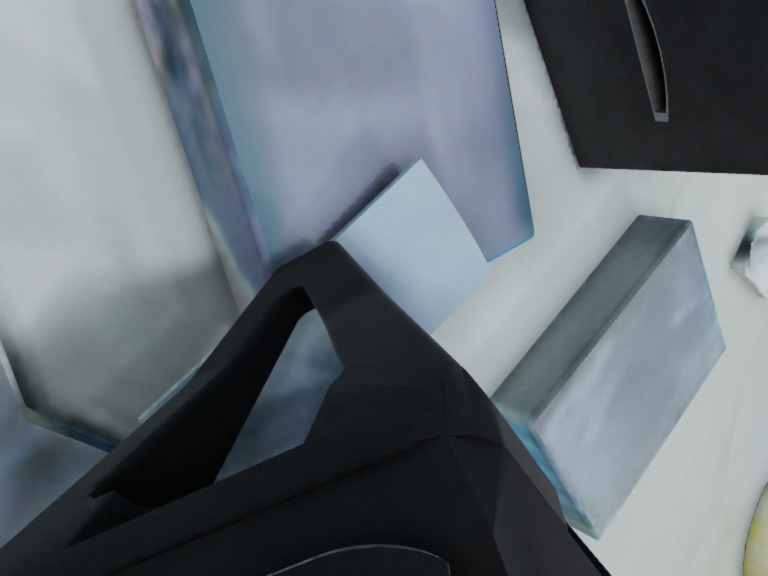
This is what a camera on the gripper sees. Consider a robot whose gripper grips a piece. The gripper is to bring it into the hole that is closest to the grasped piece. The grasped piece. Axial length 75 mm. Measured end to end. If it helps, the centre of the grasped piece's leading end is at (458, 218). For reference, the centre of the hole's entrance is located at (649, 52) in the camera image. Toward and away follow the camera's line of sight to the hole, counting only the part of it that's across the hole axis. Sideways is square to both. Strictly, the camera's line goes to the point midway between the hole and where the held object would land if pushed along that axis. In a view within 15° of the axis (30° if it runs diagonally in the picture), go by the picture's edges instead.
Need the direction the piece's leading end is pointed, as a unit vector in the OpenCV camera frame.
[0.71, -0.68, 0.18]
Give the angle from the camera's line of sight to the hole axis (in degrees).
40°
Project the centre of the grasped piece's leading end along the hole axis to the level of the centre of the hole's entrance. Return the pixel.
(639, 40)
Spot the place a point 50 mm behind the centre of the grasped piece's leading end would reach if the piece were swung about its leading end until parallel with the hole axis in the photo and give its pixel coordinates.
(297, 377)
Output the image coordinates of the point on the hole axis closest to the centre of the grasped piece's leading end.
(470, 232)
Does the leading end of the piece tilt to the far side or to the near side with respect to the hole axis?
near side
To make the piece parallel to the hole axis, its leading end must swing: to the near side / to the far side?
far side
